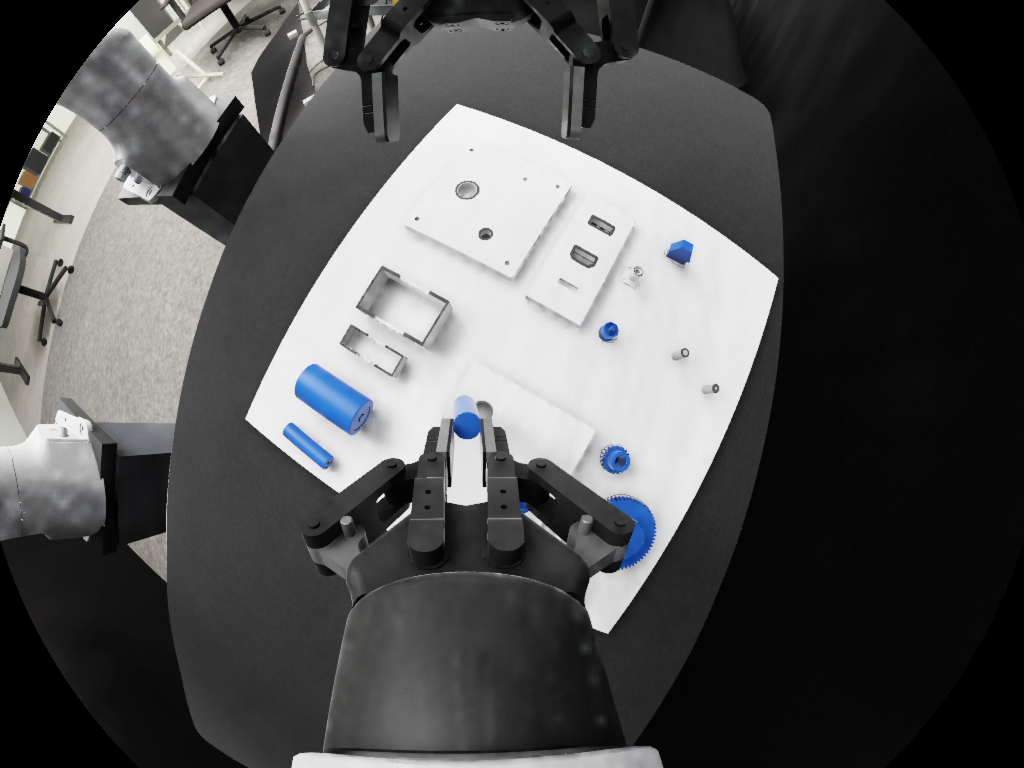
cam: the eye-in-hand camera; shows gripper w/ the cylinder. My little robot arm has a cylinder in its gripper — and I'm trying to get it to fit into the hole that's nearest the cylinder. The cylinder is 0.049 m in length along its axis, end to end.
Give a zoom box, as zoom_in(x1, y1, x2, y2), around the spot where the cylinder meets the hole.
zoom_in(420, 360, 520, 460)
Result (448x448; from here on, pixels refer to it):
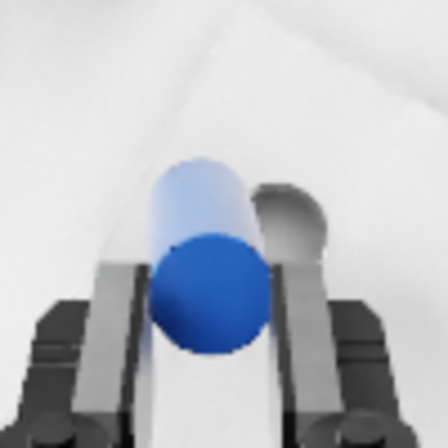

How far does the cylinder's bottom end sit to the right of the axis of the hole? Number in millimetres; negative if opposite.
-10.5

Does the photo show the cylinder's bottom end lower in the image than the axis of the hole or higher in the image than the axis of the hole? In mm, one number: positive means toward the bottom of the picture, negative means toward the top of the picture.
-3.5

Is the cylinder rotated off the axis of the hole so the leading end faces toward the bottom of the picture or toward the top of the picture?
Up

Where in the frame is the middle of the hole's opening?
(277, 233)

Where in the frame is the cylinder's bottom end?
(199, 208)

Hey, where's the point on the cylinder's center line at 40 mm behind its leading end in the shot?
(208, 277)

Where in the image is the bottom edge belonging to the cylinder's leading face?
(199, 259)

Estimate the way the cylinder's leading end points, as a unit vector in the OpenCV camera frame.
[-0.15, -0.16, 0.97]

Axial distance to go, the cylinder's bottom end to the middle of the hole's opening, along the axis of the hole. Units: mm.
Hard to tell when looking along the axis: about 5 to 34 mm. A look from the side would help.

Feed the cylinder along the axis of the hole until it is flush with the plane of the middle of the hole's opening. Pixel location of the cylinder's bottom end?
(214, 211)

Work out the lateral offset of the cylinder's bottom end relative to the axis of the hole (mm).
11.1 mm

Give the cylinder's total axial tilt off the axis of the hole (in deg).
16°
